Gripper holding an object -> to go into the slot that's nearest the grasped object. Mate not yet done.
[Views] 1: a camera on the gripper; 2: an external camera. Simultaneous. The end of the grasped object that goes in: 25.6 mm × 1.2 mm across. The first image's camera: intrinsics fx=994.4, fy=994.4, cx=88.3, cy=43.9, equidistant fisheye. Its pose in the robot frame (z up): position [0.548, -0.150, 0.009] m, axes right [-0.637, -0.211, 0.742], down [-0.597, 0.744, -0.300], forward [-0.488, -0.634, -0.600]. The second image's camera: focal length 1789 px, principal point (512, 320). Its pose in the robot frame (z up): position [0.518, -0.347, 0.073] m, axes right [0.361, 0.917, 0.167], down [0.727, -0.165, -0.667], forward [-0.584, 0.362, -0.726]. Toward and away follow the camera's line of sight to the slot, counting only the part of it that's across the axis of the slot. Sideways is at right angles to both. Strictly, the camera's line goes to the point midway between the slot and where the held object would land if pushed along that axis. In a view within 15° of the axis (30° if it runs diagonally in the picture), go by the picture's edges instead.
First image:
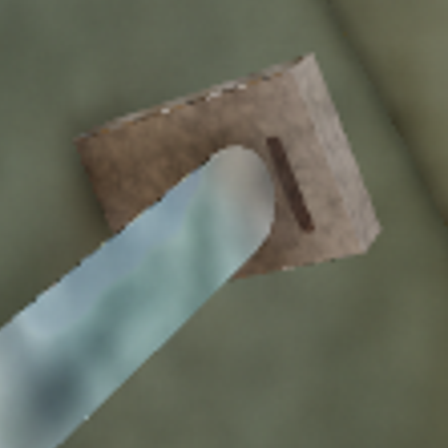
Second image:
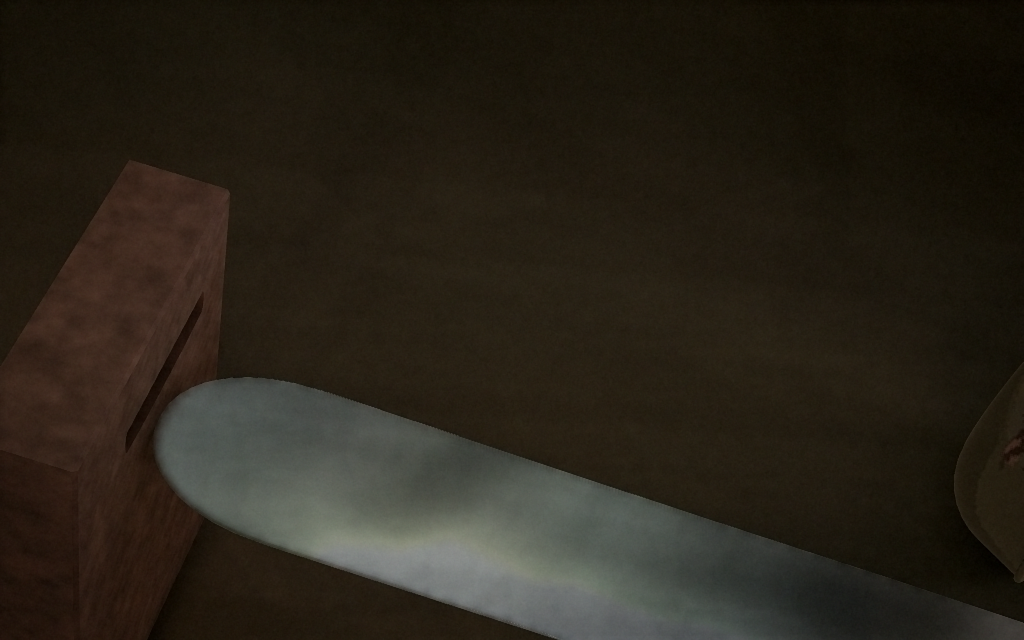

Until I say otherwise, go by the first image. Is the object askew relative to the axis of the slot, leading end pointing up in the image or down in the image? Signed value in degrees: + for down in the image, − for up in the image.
0
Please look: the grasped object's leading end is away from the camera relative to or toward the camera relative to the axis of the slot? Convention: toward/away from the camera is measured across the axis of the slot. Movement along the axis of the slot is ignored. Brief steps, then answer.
The first image: leading end at (267, 172), slot at (289, 185)
The second image: leading end at (158, 420), slot at (166, 370)
Let g be the gap along the axis, d the offset away from the first image's camera, and s the offset downward in the first image
s ≈ -6.8 mm
In the first image it looks 1.8 mm out along the axis: 0.53 g + 0.85 d + 0.02 s = 1.8
In the second image it looks 1.1 mm out along the axis: 0.98 g + 0.21 d + 0.05 s = 1.1
Solving: g = 1.1 mm, d = 1.6 mm
Final answer: Away
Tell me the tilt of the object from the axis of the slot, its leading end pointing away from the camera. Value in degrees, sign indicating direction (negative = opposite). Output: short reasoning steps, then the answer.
Leading end at (267, 172)
50 mm back along its center line: (171, 261)
If it were straight, that would be at (182, 250)
The difference has a component of 16.8 px away from the camera
At about 3.28 px/mm, that's 16.8 / 3.28 = 5.1 mm
Its back end leans asin(5.1 / 50) = 6° that way, so its leading end points toward the camera
Final answer: -6
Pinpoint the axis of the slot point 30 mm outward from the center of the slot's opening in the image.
(244, 230)
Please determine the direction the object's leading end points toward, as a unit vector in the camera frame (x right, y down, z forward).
[0.59, -0.33, 0.74]
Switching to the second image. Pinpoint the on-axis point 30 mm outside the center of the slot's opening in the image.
(370, 433)
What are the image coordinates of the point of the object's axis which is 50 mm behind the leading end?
(497, 532)
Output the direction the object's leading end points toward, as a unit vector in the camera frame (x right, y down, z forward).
[-0.95, -0.32, -0.05]
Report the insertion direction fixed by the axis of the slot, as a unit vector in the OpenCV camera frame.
[-0.96, -0.29, 0.05]
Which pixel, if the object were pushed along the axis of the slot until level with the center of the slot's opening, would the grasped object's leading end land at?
(150, 418)
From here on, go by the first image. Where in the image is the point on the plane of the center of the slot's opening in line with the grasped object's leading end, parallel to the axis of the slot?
(269, 171)
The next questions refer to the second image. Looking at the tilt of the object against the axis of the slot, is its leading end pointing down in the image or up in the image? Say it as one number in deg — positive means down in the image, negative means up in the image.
-1
